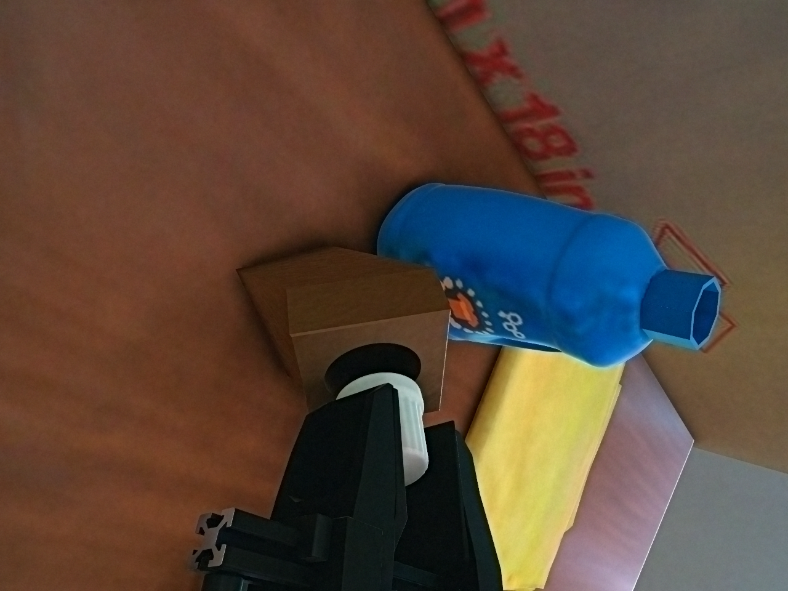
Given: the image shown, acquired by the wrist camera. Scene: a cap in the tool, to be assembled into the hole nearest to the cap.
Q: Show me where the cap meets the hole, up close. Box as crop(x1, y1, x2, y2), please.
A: crop(300, 250, 490, 440)
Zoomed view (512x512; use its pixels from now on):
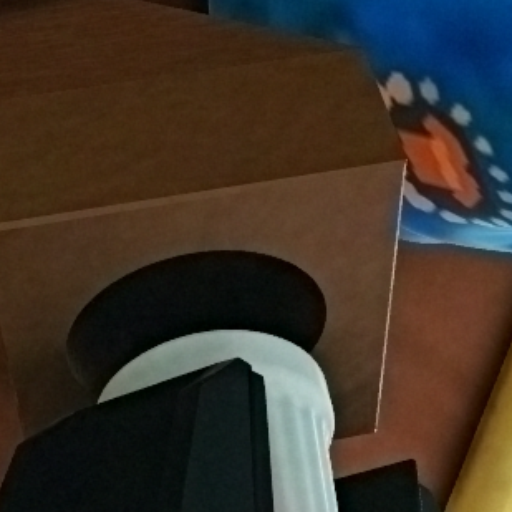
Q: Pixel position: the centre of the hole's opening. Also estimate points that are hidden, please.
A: (198, 336)
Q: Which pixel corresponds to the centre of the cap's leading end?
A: (210, 402)
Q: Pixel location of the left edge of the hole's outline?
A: (67, 365)
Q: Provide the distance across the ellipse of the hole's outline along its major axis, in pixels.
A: 264
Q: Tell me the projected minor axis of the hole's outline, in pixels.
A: 154
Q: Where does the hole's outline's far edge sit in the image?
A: (213, 406)
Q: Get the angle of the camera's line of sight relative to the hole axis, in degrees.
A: 55
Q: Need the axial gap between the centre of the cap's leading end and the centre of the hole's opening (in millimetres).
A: 5
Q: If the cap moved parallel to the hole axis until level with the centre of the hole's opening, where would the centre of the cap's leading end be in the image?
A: (203, 368)
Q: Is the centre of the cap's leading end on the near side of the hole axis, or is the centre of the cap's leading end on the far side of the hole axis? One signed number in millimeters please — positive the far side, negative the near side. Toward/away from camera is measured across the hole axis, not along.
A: 6
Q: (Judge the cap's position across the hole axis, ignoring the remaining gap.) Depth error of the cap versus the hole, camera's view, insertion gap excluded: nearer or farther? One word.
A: farther
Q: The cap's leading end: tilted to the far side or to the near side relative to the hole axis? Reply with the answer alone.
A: far side
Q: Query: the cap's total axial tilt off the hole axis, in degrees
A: 5
